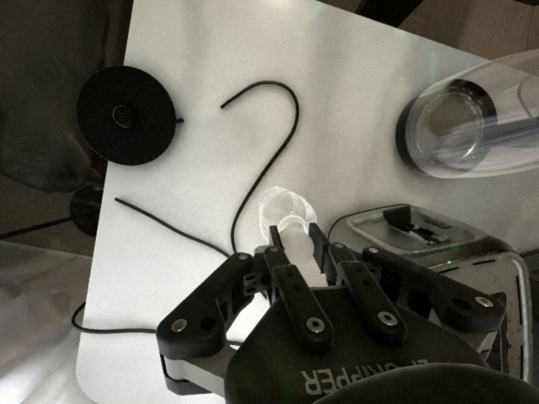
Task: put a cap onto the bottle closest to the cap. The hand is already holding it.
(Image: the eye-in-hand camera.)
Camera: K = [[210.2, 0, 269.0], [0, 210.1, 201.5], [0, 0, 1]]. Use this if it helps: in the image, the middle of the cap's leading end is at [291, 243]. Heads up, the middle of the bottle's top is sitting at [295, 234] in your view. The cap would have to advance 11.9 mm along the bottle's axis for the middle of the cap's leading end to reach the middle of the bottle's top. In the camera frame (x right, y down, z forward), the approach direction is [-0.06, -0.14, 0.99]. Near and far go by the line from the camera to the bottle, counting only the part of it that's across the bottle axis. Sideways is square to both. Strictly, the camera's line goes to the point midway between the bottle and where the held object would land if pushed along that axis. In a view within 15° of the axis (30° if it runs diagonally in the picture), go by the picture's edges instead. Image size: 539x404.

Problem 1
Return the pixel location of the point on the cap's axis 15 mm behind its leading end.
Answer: [296, 248]
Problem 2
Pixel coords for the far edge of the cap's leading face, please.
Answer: [300, 257]
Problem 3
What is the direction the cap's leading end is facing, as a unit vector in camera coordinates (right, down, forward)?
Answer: [-0.10, -0.07, 0.99]
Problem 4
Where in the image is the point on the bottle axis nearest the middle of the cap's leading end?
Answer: [298, 239]
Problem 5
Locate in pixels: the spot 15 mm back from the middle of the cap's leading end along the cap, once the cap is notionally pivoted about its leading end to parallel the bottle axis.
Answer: [295, 249]
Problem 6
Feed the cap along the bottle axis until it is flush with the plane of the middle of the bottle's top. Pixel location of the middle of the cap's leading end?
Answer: [289, 238]
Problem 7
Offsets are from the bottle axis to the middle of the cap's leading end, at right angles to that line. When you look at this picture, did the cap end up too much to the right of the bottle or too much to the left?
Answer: left
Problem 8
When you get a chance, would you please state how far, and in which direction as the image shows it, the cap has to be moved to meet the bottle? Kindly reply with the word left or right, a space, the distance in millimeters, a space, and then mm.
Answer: right 6 mm
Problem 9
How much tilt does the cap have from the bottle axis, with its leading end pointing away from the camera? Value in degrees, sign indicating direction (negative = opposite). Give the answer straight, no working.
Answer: 2
